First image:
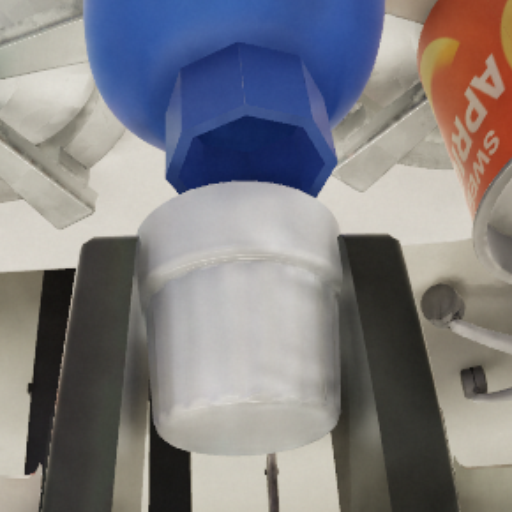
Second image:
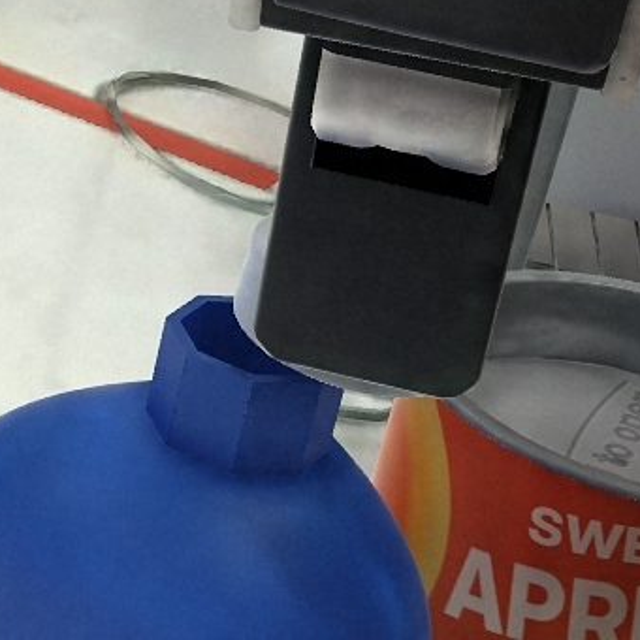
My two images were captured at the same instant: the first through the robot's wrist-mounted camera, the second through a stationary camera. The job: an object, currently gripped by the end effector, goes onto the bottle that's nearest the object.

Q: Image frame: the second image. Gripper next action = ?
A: Tilt the object's back end 2° left, pivoting on its leading end. Shift the object 9 mm left and 2 mm away from the camera. Then slide it straight on.
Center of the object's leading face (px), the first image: [237, 243]
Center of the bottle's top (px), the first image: [252, 170]
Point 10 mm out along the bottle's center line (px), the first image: [259, 241]
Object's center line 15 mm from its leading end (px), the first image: [243, 358]
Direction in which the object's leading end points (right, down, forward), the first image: [0.01, -0.82, 0.57]
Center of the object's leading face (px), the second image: [348, 336]
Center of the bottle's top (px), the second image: [259, 337]
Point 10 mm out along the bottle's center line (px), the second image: [280, 252]
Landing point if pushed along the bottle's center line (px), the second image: [340, 366]
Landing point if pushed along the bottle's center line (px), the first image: [235, 220]
